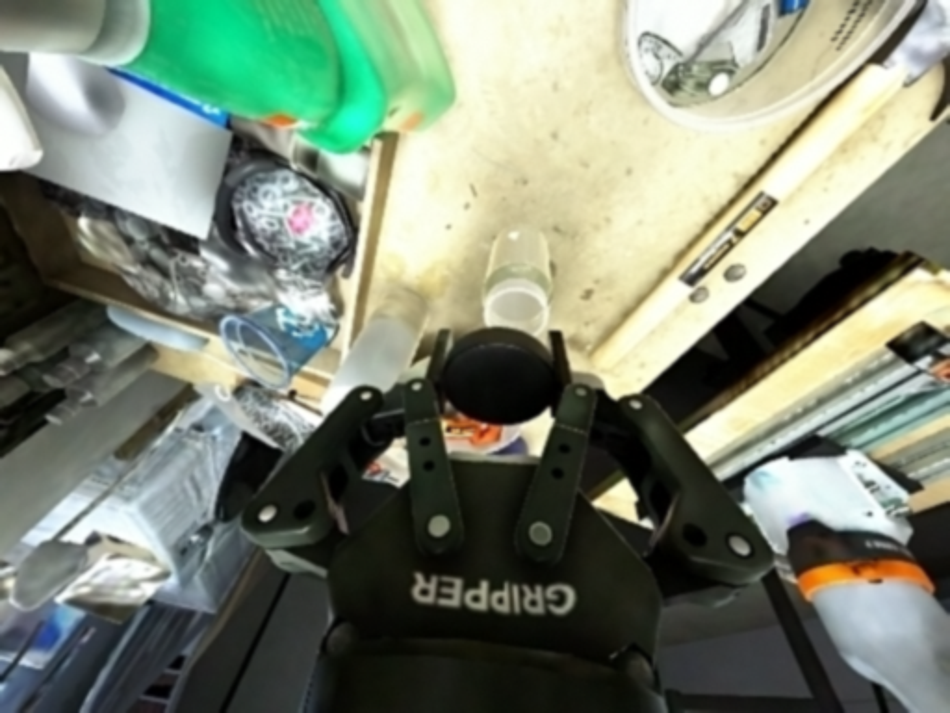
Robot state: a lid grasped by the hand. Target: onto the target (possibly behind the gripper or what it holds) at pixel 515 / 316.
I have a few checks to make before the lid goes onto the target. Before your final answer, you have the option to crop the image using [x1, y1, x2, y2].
[350, 230, 590, 470]
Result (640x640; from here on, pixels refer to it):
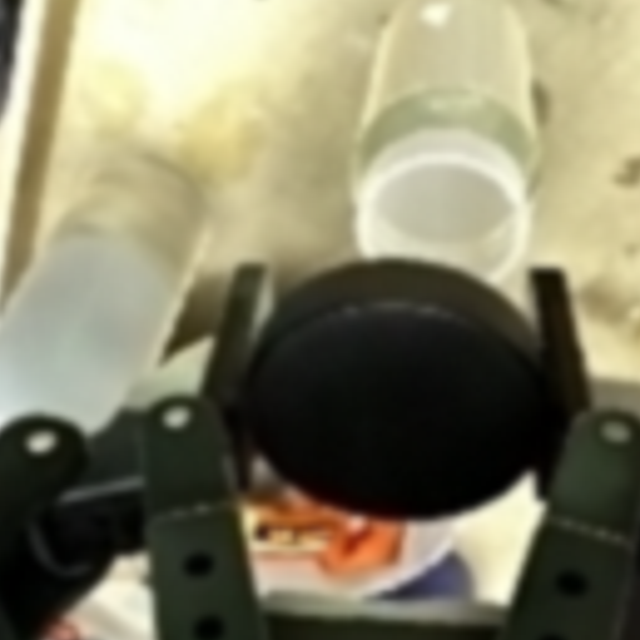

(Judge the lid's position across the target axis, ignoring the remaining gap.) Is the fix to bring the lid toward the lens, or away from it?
Away from the lens, 13.6 mm.

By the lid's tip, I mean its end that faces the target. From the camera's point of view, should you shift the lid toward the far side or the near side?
The far side
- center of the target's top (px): (441, 229)
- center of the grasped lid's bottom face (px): (397, 378)
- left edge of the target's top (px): (354, 223)
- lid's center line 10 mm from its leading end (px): (394, 418)
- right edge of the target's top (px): (528, 236)
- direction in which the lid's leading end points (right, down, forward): [0.11, -0.63, 0.77]
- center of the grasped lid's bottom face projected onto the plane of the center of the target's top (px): (418, 177)
